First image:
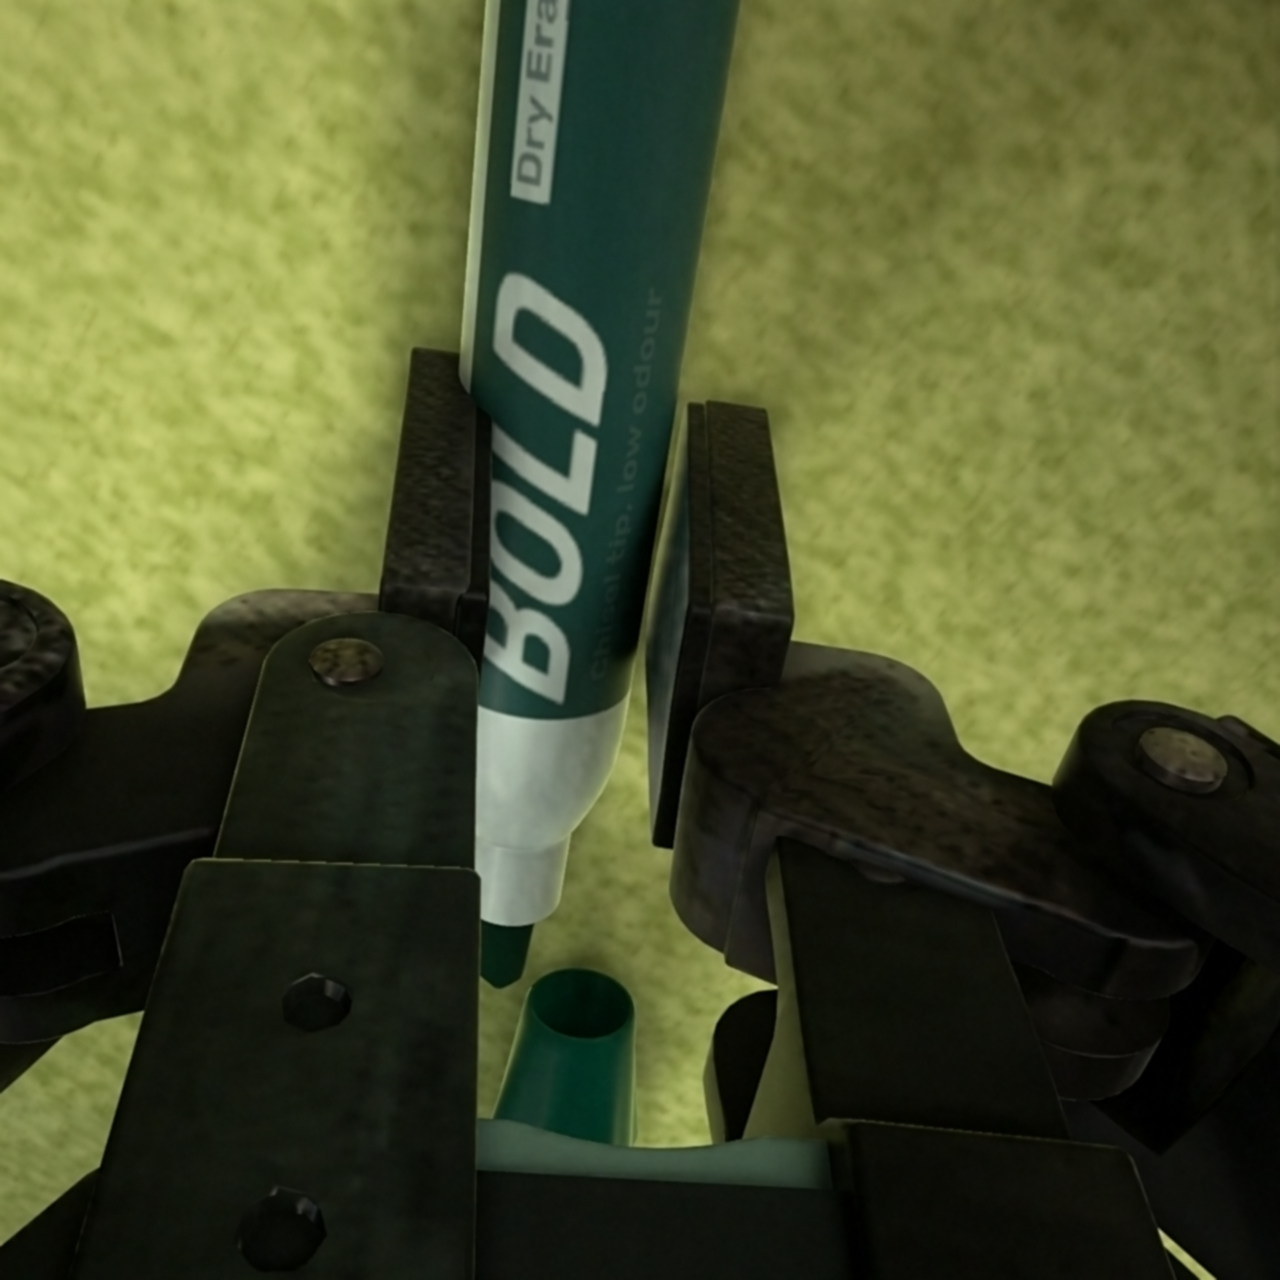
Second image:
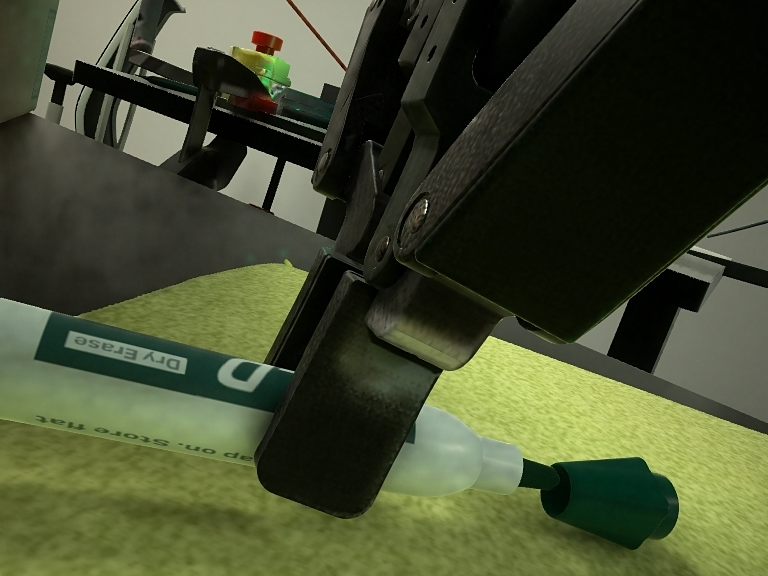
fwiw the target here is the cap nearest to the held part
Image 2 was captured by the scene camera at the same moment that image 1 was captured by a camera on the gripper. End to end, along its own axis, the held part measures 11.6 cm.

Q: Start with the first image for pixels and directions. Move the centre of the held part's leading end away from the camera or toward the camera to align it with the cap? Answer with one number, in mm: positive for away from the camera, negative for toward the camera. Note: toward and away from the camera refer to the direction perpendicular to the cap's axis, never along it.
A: 8
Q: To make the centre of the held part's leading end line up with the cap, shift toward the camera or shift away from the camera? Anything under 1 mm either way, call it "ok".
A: away
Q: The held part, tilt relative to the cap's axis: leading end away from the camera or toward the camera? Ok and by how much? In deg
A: away, 3°
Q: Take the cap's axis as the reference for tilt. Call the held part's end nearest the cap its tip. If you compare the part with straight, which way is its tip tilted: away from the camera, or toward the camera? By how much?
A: Away from the camera, 3 degrees
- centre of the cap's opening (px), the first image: (581, 1003)
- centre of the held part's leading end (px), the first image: (499, 983)
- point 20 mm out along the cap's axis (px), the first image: (604, 854)
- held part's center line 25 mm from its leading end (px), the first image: (522, 783)
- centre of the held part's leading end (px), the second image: (557, 480)
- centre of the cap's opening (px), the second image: (555, 490)
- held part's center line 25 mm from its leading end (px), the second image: (452, 457)
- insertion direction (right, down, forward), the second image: [0.92, 0.23, 0.33]
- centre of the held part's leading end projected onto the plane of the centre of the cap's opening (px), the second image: (589, 485)
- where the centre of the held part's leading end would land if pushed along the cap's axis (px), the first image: (492, 1043)
